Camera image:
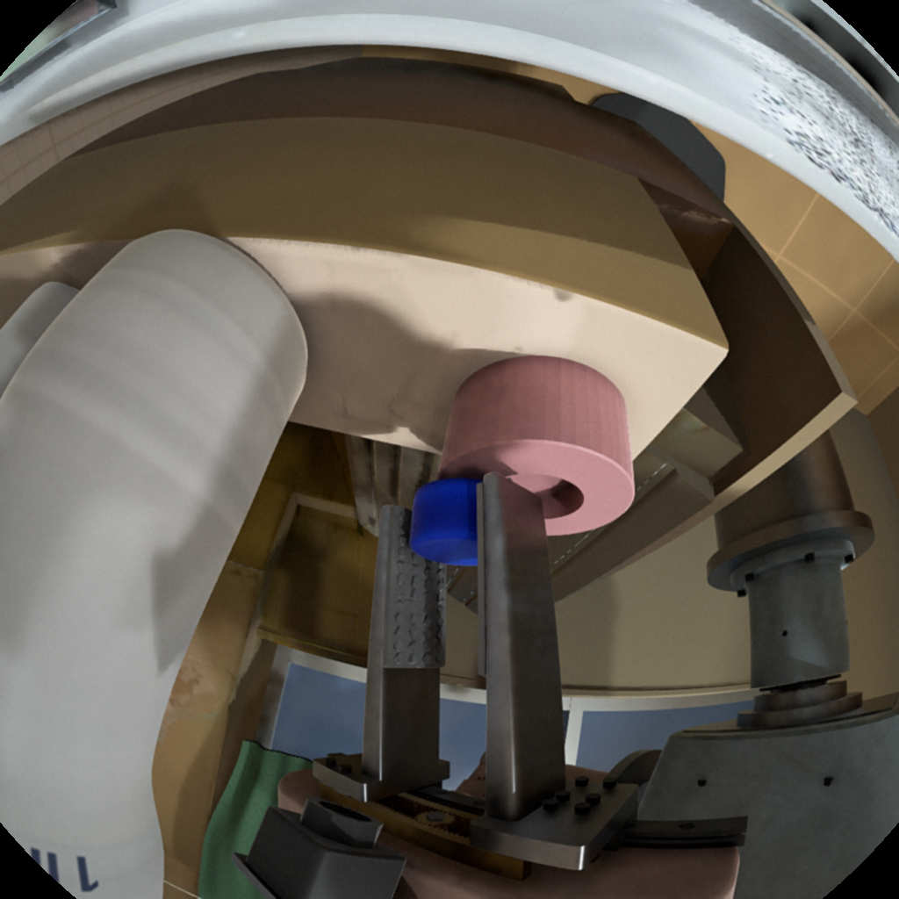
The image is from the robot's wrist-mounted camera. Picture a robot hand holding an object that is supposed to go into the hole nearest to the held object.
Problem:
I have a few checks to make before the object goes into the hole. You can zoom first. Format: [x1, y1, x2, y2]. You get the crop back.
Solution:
[190, 270, 590, 670]
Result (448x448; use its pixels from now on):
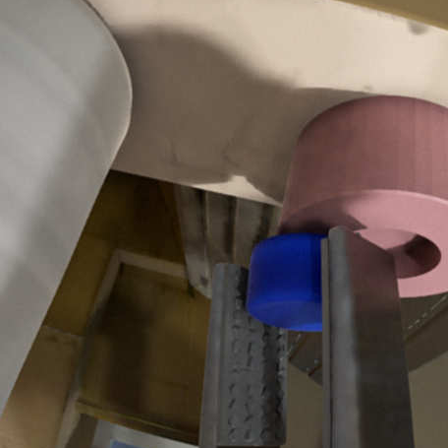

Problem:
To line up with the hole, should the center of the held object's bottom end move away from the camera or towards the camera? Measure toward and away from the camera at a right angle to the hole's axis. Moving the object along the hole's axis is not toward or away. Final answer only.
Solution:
away

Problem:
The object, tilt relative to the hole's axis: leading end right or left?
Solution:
left

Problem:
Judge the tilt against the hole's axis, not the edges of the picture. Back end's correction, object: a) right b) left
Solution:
b

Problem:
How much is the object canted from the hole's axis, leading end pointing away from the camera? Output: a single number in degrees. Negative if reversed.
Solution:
-1
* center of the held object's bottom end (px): (307, 259)
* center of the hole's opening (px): (386, 256)
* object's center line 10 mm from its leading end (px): (305, 292)
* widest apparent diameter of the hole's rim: 110 px
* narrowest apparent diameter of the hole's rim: 50 px
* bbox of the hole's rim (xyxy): [331, 228, 441, 279]
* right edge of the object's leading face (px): (363, 260)
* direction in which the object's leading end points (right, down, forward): [0.07, -0.85, 0.52]

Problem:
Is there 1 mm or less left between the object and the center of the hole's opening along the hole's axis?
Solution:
no
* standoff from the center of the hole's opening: 5.5 mm
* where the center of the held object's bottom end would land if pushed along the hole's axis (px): (310, 242)
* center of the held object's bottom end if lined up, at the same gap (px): (384, 273)
